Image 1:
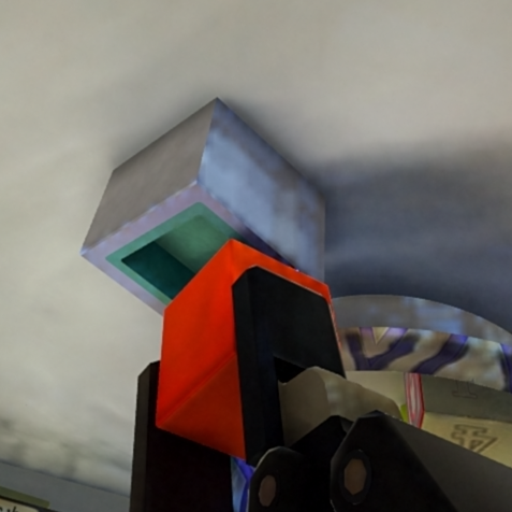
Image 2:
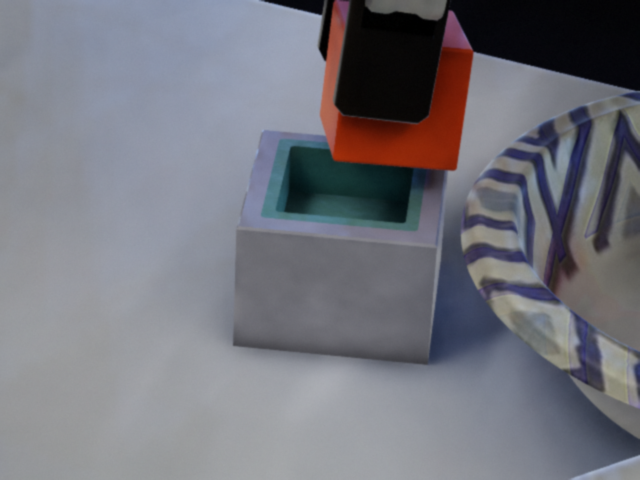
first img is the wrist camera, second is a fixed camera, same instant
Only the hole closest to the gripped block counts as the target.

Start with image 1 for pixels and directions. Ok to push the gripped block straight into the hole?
No. Tilt the gripped block's rear end 9 degrees to the left and 5 degrees away from the viewer, pivoting on its leading end. Turn it 12 degrees clockwise, as seen from its rear end. Move the gripped block 12 mm to the left and 2 mm away from the viewer. Then push it straight in.
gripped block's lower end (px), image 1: (244, 296)
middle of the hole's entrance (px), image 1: (199, 271)
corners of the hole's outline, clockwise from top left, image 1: (119, 260), (199, 213), (282, 282), (199, 321)
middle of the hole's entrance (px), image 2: (346, 183)
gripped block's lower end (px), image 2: (386, 144)
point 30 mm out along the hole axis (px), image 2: (353, 71)
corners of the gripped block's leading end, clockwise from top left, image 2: (318, 116), (437, 126), (456, 172), (332, 162)
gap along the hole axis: 6 mm
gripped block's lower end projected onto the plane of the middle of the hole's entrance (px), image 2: (384, 166)
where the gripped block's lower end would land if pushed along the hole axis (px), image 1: (247, 275)
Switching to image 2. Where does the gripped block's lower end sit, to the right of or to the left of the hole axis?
right
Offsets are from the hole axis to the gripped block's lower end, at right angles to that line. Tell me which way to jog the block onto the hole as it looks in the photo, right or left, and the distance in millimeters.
Left, 9 millimeters
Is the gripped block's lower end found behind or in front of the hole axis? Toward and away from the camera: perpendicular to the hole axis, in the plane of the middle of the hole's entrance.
behind
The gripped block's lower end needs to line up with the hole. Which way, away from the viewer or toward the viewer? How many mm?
9 mm toward
